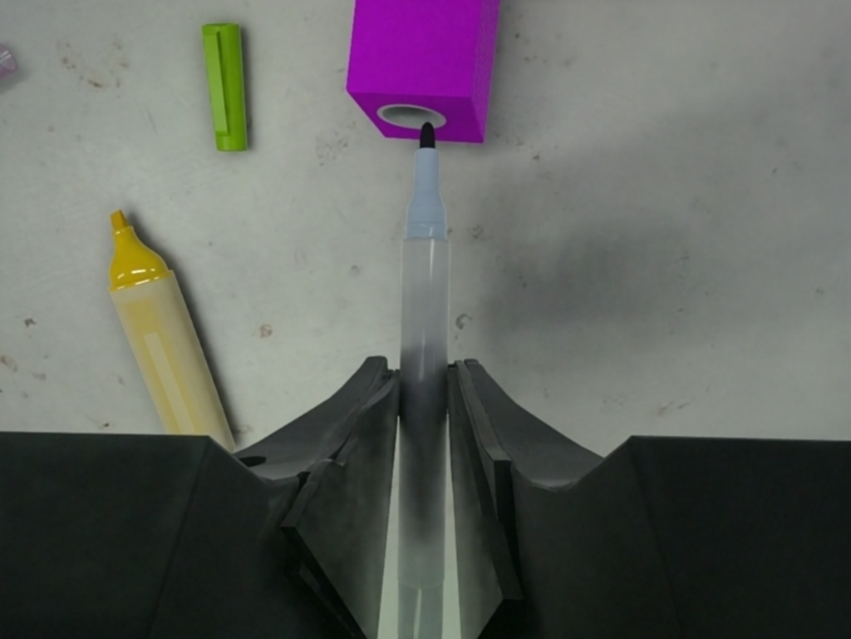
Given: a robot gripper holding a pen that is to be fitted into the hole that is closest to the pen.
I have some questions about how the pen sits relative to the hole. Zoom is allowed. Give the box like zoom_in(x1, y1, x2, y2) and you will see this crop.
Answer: zoom_in(330, 90, 570, 330)
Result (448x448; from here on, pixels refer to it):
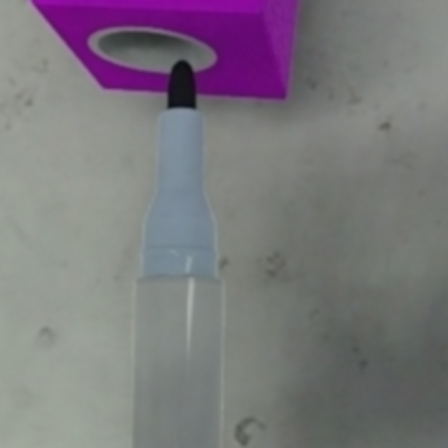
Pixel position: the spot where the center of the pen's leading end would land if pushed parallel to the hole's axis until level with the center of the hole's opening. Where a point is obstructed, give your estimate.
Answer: [183, 46]
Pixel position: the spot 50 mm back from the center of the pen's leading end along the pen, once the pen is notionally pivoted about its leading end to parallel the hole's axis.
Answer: [142, 410]
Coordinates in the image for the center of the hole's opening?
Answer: [152, 51]
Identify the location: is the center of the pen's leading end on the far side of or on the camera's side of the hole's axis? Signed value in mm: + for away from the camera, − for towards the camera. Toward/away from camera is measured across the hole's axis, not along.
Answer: -3.8
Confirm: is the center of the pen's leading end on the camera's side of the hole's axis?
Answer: Yes
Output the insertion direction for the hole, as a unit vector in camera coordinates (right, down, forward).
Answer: [0.11, -0.99, -0.03]
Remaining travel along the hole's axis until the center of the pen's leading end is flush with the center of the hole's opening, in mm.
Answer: 1.9 mm
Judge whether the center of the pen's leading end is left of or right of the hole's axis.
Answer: Right
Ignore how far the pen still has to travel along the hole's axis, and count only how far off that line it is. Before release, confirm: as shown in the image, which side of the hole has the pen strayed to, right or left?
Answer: Right
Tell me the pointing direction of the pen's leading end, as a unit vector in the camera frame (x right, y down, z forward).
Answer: [0.02, -1.00, -0.03]
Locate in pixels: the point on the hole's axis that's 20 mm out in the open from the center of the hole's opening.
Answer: [136, 189]
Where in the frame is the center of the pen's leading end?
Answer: [182, 60]
